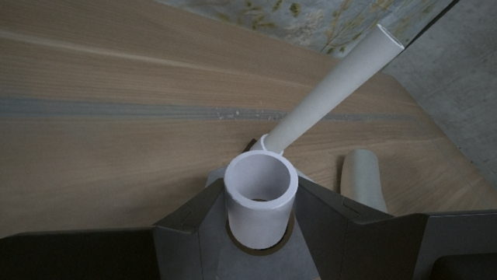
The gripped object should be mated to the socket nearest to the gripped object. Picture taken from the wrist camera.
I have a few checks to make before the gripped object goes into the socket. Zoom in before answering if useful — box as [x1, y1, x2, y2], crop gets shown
[180, 140, 320, 280]
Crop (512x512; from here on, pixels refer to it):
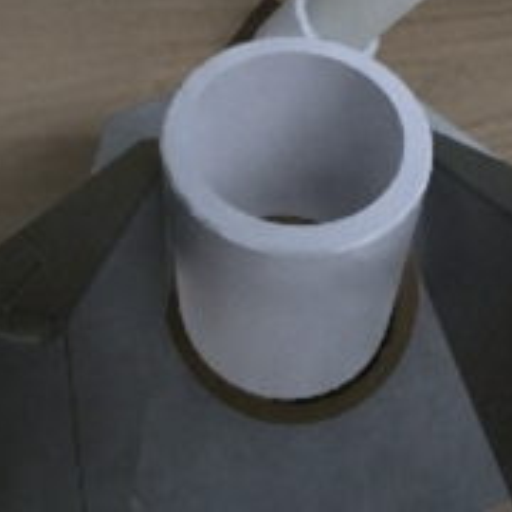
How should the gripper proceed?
Swing the gripped object's rear end 7 degrees to the left and 20 degrees toward the bottom of the picture, pivoting on its leading end. Shift the gripped object 2.7 mm toward the top of the picture. Then slide it straight in.
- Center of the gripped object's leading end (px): x=284, y=288
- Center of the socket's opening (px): x=288, y=277
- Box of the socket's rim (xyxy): [178, 167, 402, 404]
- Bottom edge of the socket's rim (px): x=291, y=405
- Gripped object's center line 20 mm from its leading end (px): x=289, y=220
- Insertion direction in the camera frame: [0.12, 0.46, 0.88]
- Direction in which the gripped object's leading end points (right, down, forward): [0.00, 0.74, 0.67]
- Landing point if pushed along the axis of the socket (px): x=288, y=294
